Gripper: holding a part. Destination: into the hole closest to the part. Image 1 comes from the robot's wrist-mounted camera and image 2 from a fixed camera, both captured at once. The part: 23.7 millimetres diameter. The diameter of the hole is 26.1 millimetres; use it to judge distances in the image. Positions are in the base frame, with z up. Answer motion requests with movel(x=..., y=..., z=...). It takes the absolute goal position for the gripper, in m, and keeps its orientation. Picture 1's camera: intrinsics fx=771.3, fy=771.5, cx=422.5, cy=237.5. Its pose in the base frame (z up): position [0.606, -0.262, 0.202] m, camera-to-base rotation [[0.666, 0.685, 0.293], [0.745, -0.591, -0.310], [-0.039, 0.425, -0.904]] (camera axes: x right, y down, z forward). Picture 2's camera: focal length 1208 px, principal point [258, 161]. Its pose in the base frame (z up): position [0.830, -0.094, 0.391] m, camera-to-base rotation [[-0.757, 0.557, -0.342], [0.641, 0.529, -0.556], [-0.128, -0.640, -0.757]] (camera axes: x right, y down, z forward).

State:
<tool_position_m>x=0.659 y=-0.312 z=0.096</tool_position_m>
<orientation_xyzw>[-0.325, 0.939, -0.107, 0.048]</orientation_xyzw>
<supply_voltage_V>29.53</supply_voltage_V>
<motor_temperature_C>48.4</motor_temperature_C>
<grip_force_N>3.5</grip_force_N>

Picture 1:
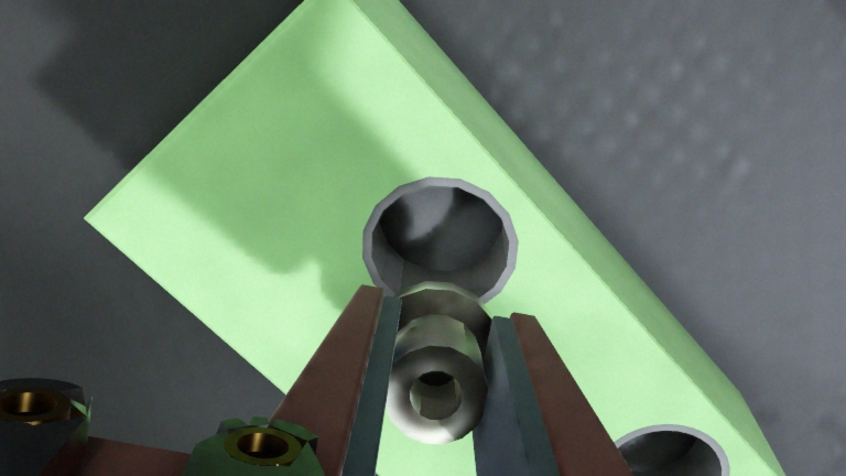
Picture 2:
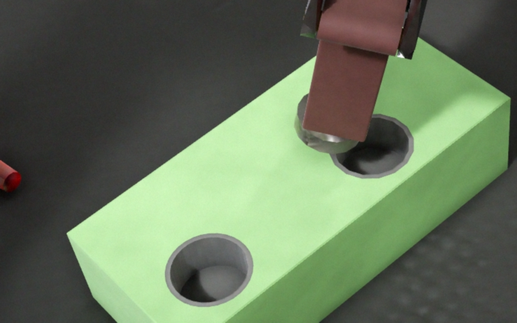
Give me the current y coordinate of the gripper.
-0.312
